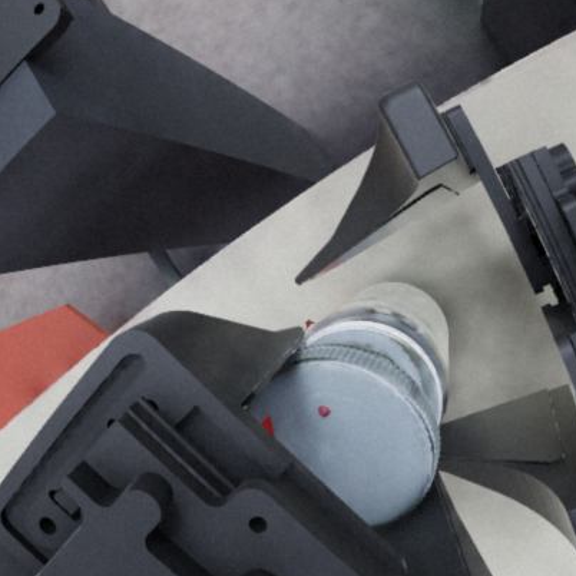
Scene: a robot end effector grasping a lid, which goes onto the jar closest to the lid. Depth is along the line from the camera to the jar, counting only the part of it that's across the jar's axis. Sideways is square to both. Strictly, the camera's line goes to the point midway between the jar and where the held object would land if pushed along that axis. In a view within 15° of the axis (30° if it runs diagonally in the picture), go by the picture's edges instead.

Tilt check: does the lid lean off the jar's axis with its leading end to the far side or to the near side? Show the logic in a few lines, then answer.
Leading end at (344, 433)
10 mm back along its center line: (333, 452)
If it were straight, that would be at (337, 446)
The difference has a component of 7.5 px to the far side
At about 3.59 px/mm, that's 7.5 / 3.59 = 2.1 mm
Its tail end leans asin(2.1 / 10) = 12° that way, so its leading end points to the near side
Answer: Near side
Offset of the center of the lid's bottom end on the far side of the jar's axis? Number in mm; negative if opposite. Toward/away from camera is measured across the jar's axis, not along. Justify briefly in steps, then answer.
Leading end at (344, 433), jar at (358, 407)
Gap along the axis ≈ 6.7 mm
Pushed straight on, it lands at (348, 425)
Its miss has a component of 20.9 px to the far side
Scale that way ≈ 3.37 px/mm
Offset = 20.9 / 3.37 = 6.2 mm
Answer: 6.2
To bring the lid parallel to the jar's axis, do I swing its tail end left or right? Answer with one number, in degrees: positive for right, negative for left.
1
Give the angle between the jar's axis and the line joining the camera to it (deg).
19°
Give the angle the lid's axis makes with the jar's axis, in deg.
12°
